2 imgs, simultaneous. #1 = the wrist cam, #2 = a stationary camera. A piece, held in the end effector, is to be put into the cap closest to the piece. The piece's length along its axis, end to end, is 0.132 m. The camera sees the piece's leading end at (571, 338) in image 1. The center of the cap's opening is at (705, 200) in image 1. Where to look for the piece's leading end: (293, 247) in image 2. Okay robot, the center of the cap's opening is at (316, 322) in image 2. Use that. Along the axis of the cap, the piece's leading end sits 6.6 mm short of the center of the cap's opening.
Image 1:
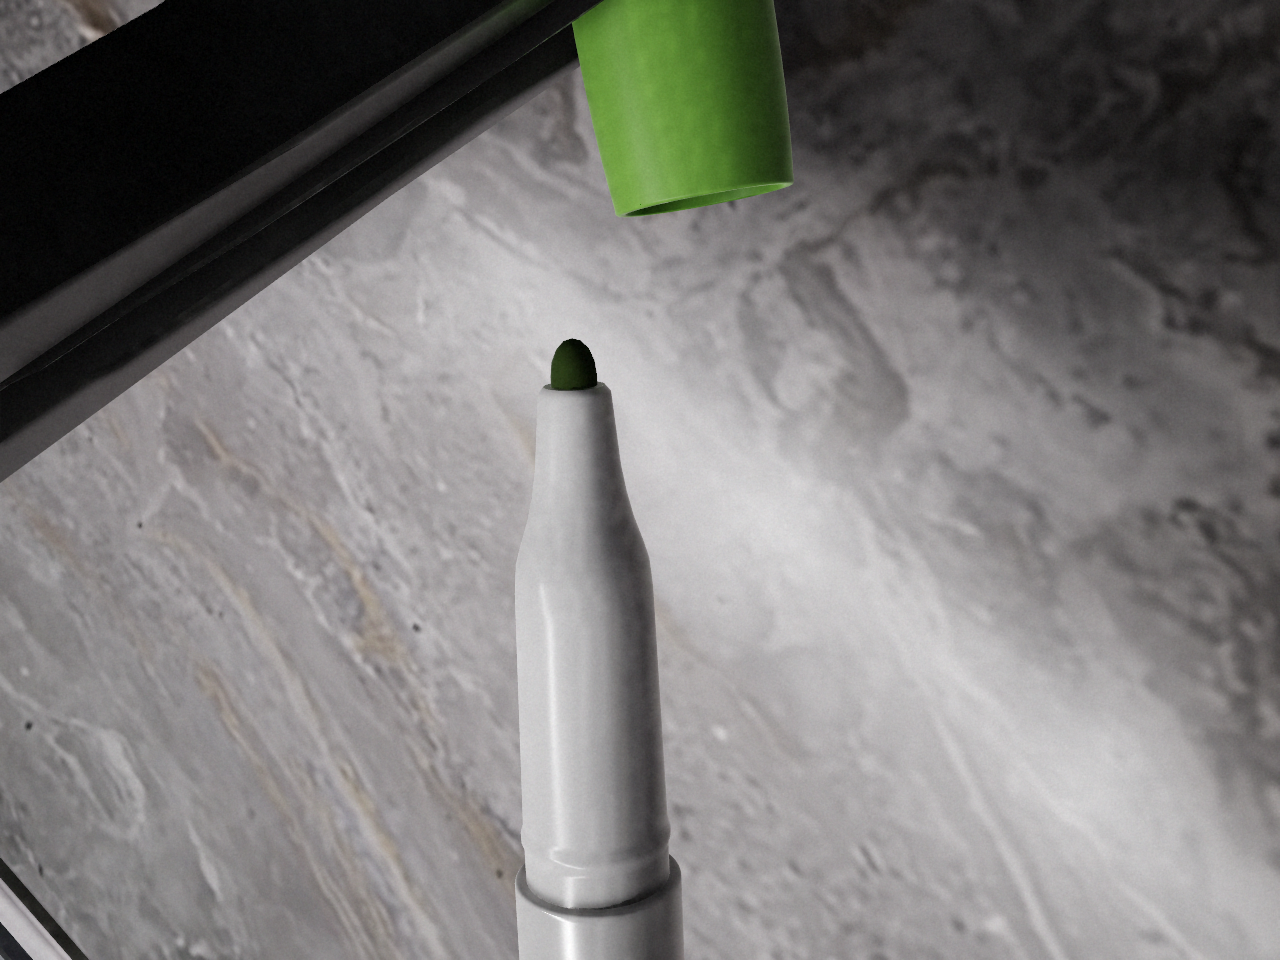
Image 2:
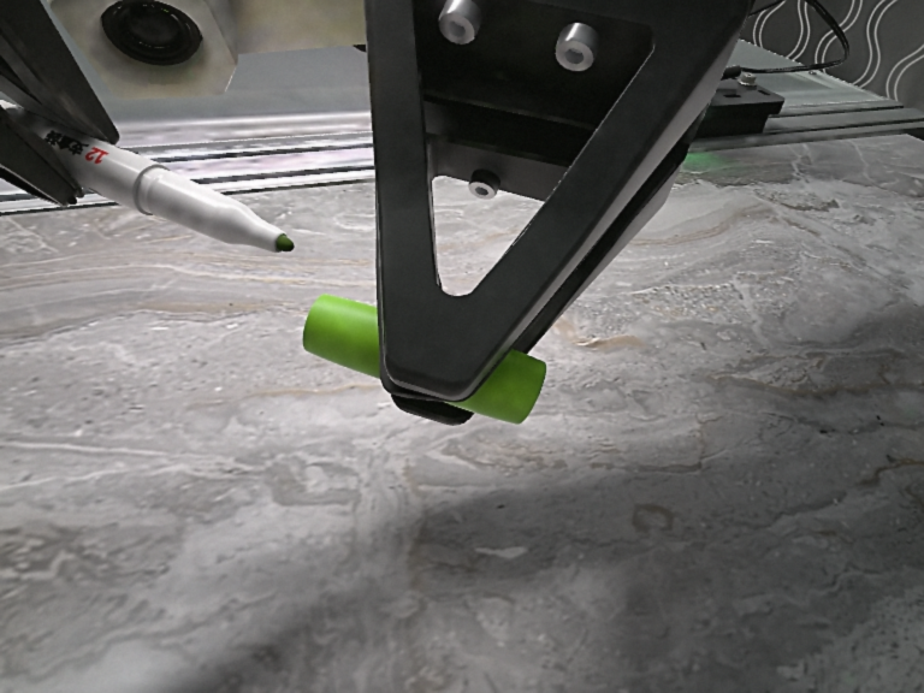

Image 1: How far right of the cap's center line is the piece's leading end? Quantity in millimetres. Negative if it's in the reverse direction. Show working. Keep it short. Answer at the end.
Leading end at (571, 338), cap at (705, 200)
Gap along the axis ≈ 6.6 mm
Pushed straight in, it lands at (549, 219)
Its miss has a component of 156.1 px left
Scale that way ≈ 17.42 px/mm
Offset = 156.1 / 17.42 = 9.0 mm
So: -9.0

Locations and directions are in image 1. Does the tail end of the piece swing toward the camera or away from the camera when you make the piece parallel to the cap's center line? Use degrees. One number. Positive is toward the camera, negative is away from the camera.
7

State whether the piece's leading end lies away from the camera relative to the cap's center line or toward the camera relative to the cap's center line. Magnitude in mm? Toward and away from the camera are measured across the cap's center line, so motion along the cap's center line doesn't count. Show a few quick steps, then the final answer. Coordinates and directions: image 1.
Image 1: leading end at (571, 338), cap at (705, 200)
Image 2: leading end at (293, 247), cap at (316, 322)
Let g be the gap along the axis, d the offset away from image 1's camera, and s the offset to the right in image 1
s ≈ -9.0 mm
In image 1 it looks 6.0 mm out along the axis: 1.0 g + 0.07 d = 6.0
In image 2 it looks 7.8 mm out along the axis: 0.94 g - 0.32 d + 0.11 s = 7.8
Solving: g = 6.6 mm, d = -8.2 mm
So: Toward, 8.2 mm

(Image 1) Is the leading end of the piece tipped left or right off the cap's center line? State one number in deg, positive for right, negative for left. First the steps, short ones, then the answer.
Leading end at (571, 338)
30 mm back along its center line: (596, 837)
If it were straight, that would be at (668, 853)
The difference has a component of 72.4 px left
At about 17.03 px/mm, that's 72.4 / 17.03 = 4.3 mm
Its tail end leans asin(4.3 / 30) = 8° that way, so its leading end points right
So: 8
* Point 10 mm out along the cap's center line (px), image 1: (733, 364)
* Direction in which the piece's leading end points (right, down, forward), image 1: [-0.04, -0.97, -0.22]
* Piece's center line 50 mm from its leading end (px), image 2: (87, 162)
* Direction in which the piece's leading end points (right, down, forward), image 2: [0.88, 0.38, -0.29]
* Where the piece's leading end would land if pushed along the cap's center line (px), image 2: (328, 258)

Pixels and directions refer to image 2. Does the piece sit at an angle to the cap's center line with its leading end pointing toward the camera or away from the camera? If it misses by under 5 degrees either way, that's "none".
Toward

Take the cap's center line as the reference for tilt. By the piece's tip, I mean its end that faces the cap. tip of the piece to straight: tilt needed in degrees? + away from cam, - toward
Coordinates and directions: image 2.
+9°
